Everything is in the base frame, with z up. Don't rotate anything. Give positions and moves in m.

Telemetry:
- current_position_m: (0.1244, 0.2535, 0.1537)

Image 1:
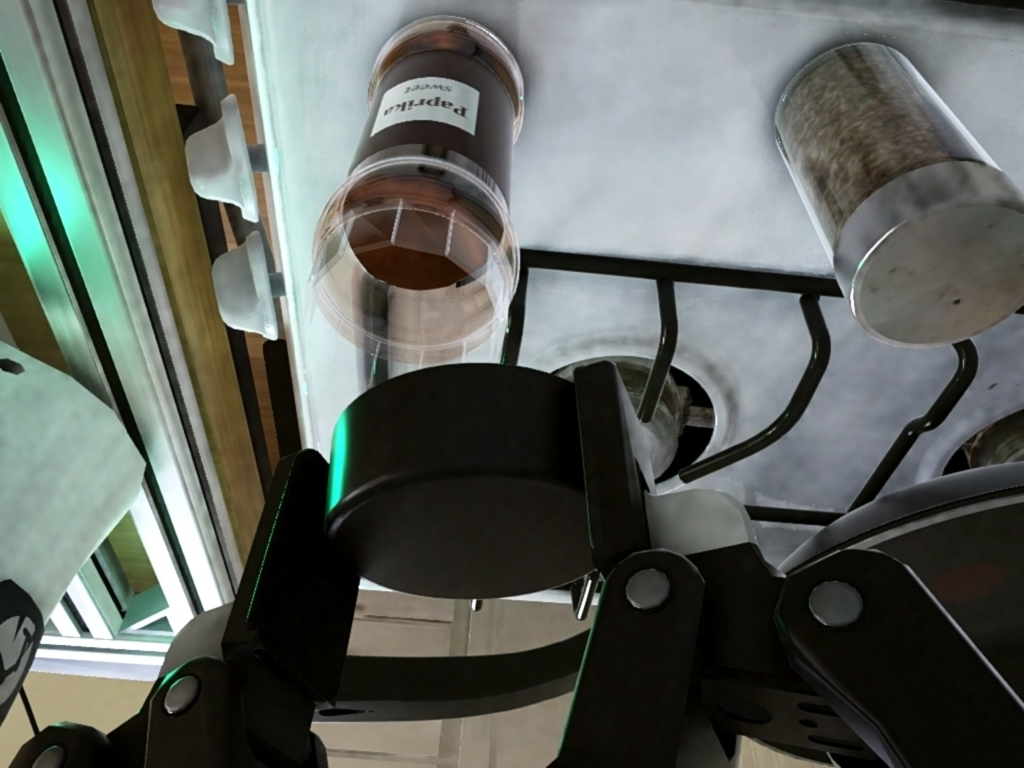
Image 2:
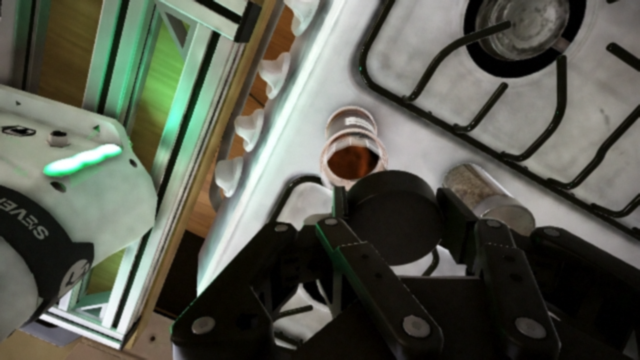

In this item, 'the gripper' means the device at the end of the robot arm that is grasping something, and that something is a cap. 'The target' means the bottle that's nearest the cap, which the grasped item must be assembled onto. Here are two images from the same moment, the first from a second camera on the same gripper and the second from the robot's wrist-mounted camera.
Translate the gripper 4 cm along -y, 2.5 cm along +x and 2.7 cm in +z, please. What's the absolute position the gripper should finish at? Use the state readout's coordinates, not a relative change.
(0.1494, 0.2135, 0.1807)
